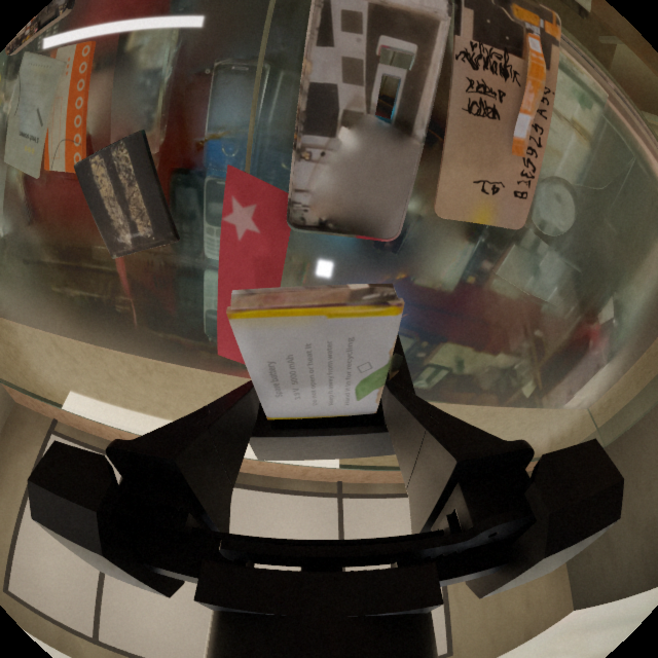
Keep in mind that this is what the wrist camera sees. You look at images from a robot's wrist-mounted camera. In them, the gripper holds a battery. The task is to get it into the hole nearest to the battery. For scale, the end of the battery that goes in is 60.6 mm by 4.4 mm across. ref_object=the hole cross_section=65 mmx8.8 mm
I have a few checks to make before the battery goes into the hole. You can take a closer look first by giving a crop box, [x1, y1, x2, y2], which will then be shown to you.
[180, 210, 430, 460]
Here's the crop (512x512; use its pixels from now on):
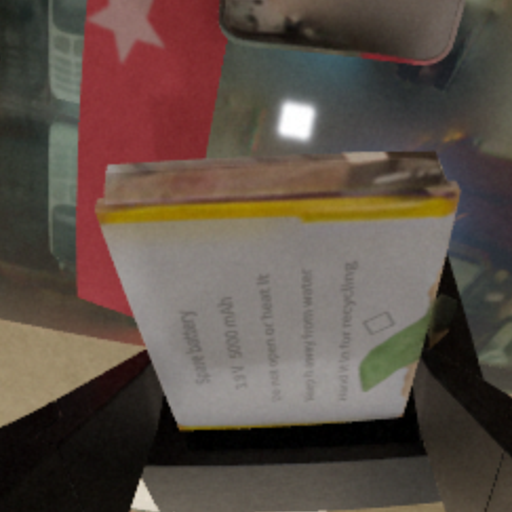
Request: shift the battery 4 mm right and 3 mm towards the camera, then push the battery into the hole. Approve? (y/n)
No. Tilt the battery's back end 5° away from the camera, pivoting on its leading end. Then make that move, and slide it straight in.
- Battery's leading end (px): [290, 420]
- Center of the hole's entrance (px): [307, 433]
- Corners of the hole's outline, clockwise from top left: [188, 422], [423, 412], [428, 439], [185, 450]
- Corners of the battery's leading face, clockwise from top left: [183, 417], [397, 406], [399, 420], [182, 431]
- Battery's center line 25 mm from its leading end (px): [287, 374]
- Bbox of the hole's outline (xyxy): [185, 412, 428, 450]
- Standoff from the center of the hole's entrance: 2 mm
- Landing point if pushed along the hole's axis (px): [290, 424]
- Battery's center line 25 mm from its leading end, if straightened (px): [288, 367]
